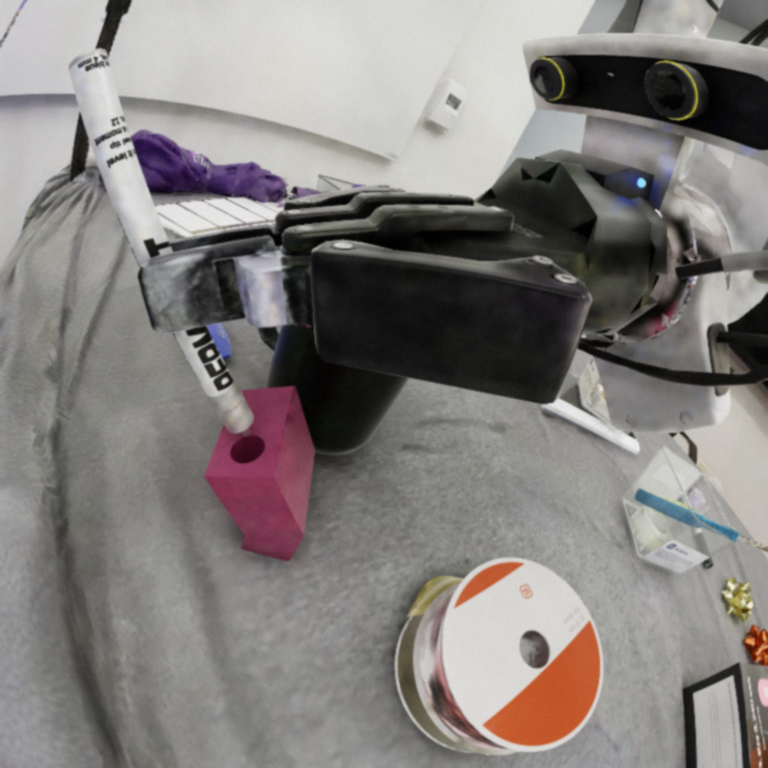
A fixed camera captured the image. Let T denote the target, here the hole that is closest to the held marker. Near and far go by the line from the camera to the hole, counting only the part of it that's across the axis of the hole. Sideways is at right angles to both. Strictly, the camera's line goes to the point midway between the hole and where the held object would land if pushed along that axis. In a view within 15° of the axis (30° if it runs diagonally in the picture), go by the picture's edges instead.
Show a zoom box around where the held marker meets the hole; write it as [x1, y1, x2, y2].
[150, 320, 330, 500]
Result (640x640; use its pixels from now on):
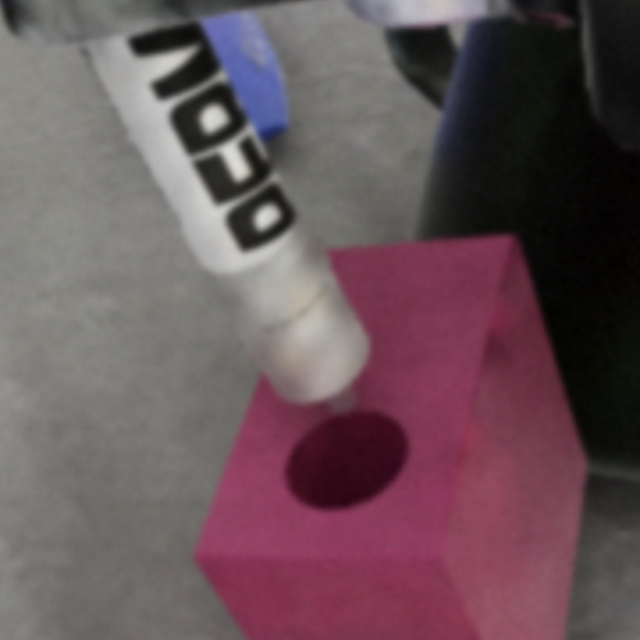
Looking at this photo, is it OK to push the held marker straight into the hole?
No. Tilt the held marker's tail end 5.5° right, pivoting on its leading end. Move the held marker 2.6 mm left and 4.6 mm closer to the camera. Then slide it straight in.
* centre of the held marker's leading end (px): [348, 408]
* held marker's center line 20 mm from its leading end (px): [271, 278]
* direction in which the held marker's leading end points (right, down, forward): [0.16, 0.73, 0.66]
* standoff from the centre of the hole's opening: 2.3 mm
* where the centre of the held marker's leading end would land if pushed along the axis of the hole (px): [355, 423]
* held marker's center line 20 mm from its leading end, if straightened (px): [287, 269]
